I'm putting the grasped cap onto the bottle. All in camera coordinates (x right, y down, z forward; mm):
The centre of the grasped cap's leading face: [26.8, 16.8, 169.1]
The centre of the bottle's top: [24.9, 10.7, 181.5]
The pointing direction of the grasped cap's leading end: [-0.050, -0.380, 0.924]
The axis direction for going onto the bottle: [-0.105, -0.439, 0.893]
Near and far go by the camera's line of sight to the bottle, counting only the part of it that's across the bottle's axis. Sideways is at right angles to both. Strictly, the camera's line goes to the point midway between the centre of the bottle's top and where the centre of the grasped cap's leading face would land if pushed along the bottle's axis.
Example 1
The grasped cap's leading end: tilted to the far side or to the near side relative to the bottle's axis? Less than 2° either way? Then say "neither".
Far side
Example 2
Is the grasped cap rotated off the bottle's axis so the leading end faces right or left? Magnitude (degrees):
1° right
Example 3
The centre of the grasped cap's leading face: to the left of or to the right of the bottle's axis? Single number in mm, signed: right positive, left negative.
0.4
